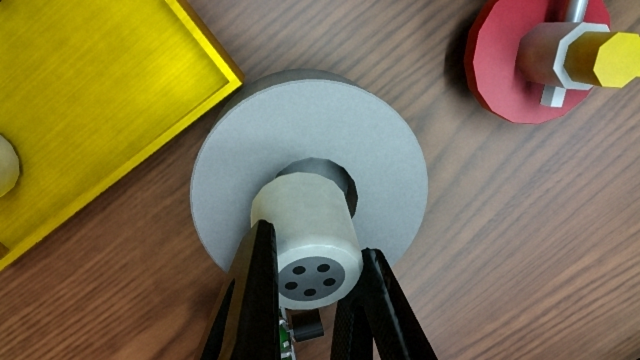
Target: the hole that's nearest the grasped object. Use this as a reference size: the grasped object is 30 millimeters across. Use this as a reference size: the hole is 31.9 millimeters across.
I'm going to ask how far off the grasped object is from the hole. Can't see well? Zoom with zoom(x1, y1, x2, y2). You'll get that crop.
zoom(150, 70, 420, 340)
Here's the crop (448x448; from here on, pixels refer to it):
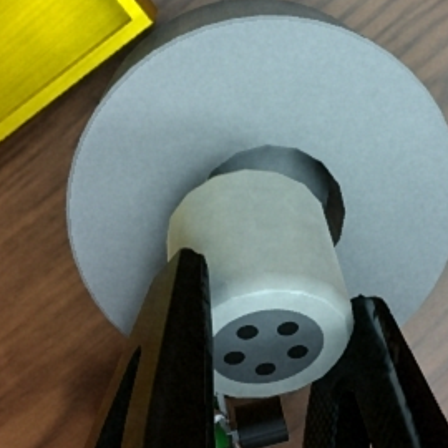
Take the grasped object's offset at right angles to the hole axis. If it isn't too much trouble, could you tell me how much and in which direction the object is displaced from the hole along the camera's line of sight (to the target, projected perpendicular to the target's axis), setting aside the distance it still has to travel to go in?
4.6 mm toward the camera
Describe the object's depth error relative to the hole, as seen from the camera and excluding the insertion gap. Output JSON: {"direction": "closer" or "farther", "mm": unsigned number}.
{"direction": "closer", "mm": 4.6}
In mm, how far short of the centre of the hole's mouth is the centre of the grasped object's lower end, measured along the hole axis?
11.0 mm
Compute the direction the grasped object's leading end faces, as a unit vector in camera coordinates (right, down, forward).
[-0.15, -0.63, 0.77]
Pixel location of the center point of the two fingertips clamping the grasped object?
x=274, y=298
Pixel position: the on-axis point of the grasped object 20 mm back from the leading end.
x=258, y=301
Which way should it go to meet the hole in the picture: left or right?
Right
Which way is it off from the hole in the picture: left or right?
Left
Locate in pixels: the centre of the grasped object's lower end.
x=245, y=224
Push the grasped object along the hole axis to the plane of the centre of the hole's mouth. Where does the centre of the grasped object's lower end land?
x=242, y=203
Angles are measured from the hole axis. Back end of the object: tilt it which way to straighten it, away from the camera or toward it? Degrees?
Toward the camera, 19°
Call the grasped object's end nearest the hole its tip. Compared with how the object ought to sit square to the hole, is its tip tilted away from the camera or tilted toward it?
Toward it
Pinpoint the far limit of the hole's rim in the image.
x=284, y=284
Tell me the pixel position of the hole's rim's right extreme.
x=344, y=201
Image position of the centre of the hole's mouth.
x=270, y=218
